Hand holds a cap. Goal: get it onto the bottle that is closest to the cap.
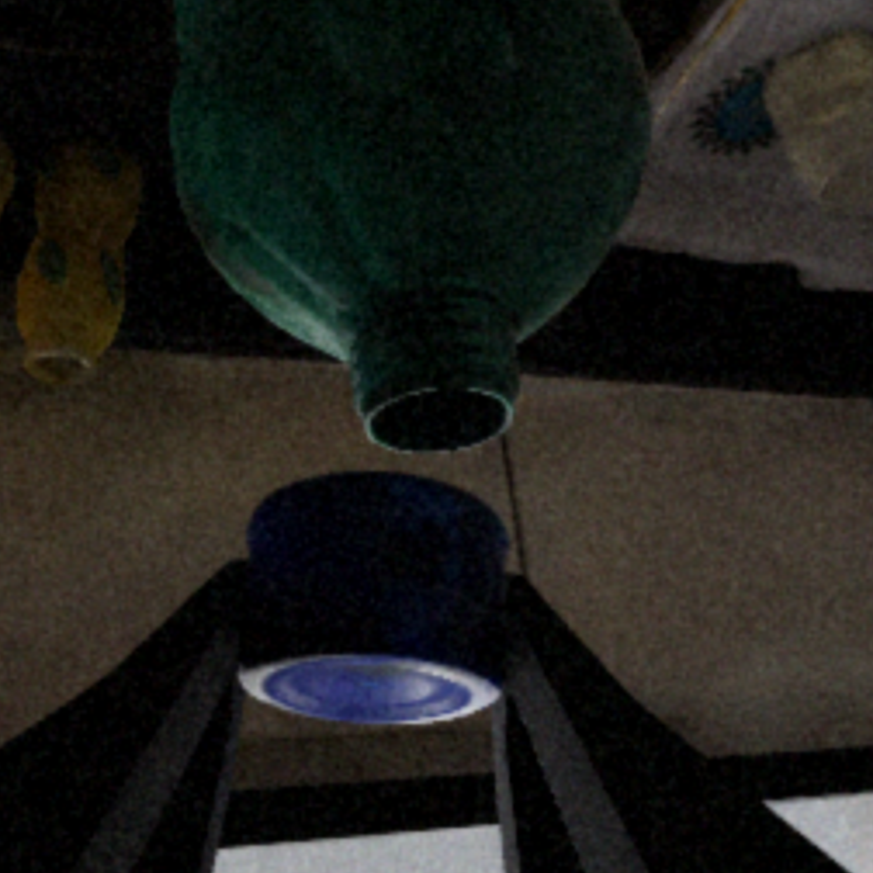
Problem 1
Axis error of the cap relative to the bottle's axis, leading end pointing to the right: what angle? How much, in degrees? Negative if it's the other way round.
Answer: 6

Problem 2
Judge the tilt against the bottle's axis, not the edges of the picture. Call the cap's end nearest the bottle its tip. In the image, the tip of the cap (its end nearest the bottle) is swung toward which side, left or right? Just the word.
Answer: right

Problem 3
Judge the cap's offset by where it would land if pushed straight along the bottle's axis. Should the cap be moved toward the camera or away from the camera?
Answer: away from the camera

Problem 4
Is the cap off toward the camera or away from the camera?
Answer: toward the camera

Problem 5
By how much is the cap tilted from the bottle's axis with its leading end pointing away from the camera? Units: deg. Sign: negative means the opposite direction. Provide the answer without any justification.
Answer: 6

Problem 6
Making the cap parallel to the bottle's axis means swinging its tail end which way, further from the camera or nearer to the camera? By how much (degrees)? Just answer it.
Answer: 6° further

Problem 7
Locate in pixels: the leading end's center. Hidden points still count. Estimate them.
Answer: x=378, y=531

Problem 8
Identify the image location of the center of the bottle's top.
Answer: x=439, y=422

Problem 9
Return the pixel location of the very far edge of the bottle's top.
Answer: x=440, y=454

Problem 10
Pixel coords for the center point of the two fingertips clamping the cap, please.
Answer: x=374, y=602

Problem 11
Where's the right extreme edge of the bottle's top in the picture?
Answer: x=516, y=415

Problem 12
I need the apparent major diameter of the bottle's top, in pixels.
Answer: 153

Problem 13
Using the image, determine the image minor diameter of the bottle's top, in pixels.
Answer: 67

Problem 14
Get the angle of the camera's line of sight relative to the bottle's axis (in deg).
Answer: 64

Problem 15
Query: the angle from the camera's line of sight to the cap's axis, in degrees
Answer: 66

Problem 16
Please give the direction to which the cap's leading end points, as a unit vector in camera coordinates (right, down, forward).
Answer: [0.03, -0.77, 0.64]

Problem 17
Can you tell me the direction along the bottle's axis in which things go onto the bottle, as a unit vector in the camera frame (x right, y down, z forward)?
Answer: [-0.07, -0.83, 0.56]

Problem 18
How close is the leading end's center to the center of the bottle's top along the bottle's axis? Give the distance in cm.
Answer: 2.7 cm

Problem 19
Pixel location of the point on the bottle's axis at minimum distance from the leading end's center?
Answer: x=456, y=577

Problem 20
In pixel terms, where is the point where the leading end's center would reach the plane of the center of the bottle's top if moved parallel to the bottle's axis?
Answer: x=368, y=357

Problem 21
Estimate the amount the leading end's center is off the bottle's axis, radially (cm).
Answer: 2.7
